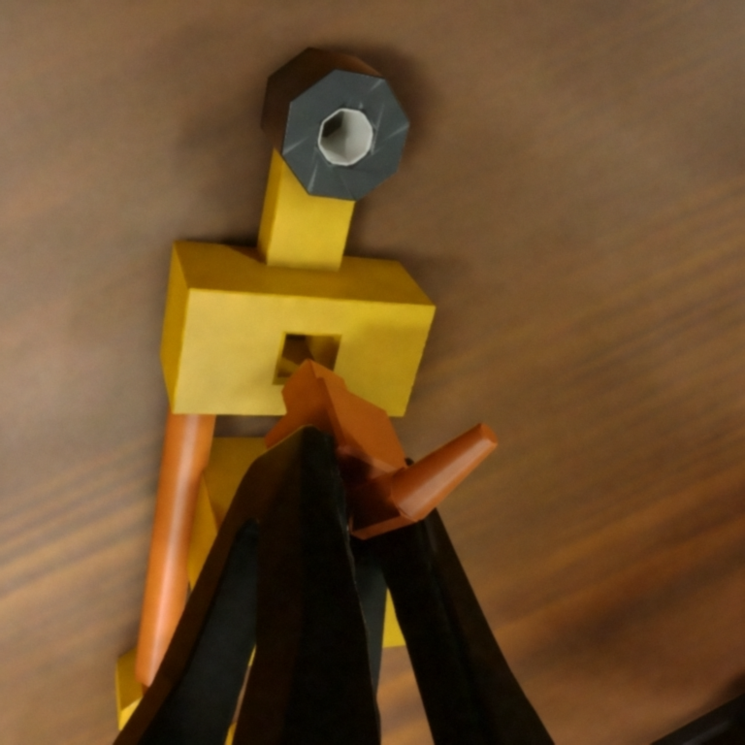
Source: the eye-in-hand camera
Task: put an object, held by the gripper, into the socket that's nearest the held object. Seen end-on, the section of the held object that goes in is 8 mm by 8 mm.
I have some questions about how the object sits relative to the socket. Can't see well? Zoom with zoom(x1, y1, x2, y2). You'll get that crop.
zoom(190, 290, 420, 520)
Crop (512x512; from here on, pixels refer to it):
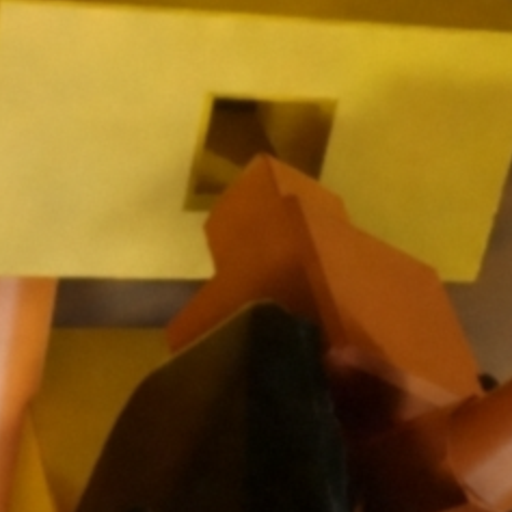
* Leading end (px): (265, 190)
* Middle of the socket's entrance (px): (260, 155)
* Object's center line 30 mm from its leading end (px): (355, 465)
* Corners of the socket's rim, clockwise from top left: (212, 98), (330, 104), (305, 208), (190, 205)
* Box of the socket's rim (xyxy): [190, 98, 330, 208]
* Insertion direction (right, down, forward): [-0.31, -0.52, 0.79]
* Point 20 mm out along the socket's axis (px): (331, 301)
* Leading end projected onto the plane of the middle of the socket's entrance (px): (257, 173)

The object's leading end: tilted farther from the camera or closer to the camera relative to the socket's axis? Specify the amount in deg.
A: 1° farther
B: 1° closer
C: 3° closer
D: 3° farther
C

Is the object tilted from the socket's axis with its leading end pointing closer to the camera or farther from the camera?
Closer

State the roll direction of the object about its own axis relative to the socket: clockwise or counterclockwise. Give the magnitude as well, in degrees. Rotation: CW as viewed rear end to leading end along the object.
Clockwise, 26°

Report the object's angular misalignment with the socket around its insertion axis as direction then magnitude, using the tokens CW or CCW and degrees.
CW 26

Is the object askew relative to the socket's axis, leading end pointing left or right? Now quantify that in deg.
Right, 5°

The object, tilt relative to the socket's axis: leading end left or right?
Right

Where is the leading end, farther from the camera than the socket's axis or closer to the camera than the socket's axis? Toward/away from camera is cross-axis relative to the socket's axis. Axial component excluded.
Farther

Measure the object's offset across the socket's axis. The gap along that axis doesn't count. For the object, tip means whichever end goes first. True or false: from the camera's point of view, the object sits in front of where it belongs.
False
